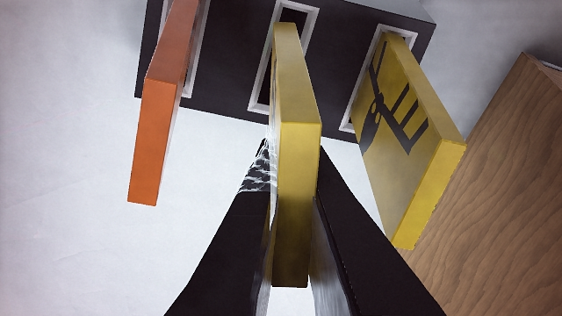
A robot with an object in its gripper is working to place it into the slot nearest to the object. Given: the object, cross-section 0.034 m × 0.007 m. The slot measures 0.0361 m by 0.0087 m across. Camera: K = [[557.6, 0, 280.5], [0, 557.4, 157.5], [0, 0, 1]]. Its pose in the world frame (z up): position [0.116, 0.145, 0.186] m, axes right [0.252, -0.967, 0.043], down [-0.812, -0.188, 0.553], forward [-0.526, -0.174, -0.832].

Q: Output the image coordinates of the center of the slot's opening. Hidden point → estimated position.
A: (281, 62)
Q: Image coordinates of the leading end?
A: (281, 74)
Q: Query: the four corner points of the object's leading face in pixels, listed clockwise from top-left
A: (273, 21), (295, 22), (289, 122), (268, 121)
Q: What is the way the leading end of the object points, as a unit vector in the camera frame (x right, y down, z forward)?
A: [-0.03, -0.41, 0.91]
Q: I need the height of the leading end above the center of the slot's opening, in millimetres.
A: 4.8
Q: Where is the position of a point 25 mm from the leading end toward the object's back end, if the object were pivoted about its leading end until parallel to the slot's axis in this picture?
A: (285, 110)
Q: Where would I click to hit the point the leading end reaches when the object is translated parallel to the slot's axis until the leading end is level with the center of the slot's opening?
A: (280, 67)
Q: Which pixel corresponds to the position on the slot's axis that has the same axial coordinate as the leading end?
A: (282, 68)
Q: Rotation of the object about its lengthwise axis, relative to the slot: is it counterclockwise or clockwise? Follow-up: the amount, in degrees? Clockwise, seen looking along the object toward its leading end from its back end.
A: 11° counterclockwise
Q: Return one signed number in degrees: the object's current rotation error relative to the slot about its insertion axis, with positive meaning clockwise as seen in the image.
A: -11
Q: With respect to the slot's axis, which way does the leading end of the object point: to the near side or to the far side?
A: far side
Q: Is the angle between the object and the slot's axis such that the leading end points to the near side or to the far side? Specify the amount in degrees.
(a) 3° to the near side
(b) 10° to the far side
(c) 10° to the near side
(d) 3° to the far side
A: b
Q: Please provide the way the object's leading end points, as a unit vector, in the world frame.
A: [-0.16, -0.06, -0.99]
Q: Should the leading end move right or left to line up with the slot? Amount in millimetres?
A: 0.4 mm right
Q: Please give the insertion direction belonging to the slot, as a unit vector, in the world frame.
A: [0.00, 0.00, -1.00]
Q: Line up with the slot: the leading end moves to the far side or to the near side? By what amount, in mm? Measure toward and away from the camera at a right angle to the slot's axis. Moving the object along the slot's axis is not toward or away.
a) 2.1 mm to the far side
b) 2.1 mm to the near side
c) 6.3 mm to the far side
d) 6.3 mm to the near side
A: b
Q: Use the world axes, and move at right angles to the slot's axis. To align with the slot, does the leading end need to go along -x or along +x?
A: +x
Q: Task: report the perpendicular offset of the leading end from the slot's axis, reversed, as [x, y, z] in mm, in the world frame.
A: [2.1, 0.4, 0.0]
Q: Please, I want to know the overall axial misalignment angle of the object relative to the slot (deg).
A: 10
